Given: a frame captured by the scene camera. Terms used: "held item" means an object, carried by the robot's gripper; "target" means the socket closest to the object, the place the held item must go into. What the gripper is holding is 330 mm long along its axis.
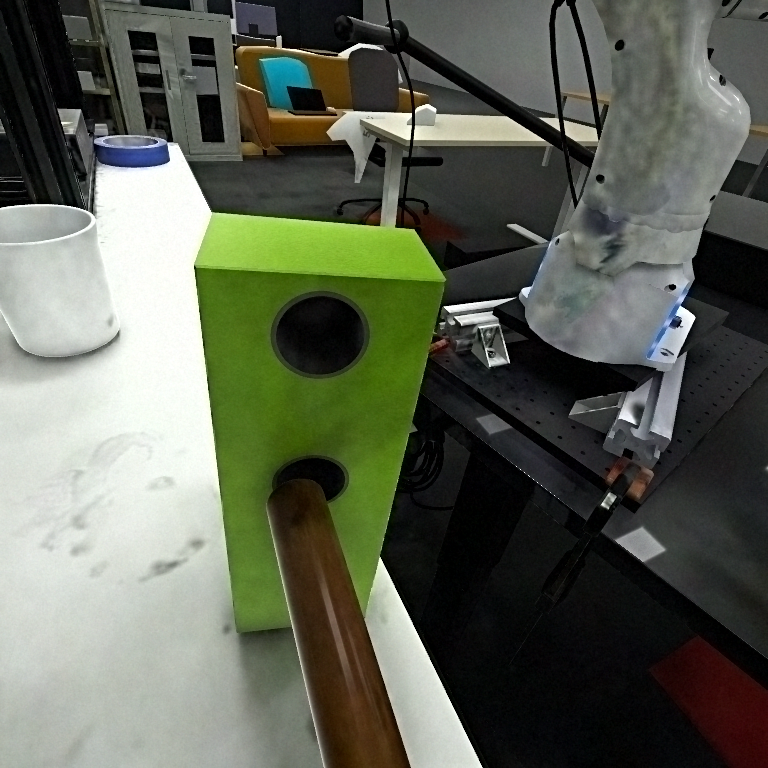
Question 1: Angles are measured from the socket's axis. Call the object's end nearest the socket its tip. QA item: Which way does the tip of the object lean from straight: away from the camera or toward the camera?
The tip leans 2° toward the camera.
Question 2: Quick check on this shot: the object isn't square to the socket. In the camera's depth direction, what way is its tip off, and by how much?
Toward the camera, 2°
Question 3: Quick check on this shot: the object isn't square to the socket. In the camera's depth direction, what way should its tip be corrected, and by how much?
Away from the camera, 2°
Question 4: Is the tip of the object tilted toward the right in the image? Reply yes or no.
no
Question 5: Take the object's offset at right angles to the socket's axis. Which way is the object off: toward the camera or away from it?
Toward the camera, 1.1 mm.
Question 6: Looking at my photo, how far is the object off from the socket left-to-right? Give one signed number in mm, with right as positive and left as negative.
-5.0 mm
